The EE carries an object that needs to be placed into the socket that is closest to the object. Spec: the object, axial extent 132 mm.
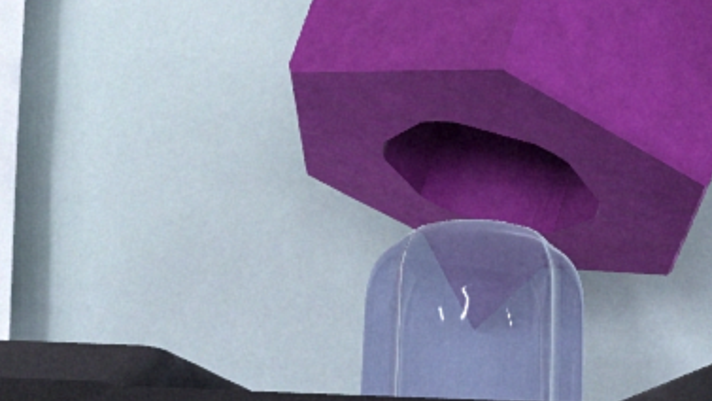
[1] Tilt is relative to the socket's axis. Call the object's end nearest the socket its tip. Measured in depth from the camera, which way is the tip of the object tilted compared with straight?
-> Away from the camera
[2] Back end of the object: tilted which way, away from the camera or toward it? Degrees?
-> Toward the camera, 3°
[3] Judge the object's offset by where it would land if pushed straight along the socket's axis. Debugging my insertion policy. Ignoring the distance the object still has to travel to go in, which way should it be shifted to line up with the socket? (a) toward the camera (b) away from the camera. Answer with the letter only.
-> b
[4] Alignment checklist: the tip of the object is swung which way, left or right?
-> left
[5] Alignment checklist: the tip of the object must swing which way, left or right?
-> right
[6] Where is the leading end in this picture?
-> (475, 239)
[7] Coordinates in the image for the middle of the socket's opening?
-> (490, 180)
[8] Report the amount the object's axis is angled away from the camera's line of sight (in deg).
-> 67
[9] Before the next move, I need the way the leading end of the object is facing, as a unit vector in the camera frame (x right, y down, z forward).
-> [0.03, -0.94, 0.34]
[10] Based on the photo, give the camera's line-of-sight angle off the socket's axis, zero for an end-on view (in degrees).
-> 66
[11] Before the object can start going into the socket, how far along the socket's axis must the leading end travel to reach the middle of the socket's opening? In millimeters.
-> 8.7 mm
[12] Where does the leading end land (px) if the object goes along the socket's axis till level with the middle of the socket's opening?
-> (502, 153)
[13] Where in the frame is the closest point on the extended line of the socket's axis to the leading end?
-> (464, 263)
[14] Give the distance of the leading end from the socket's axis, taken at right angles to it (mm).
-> 6.4
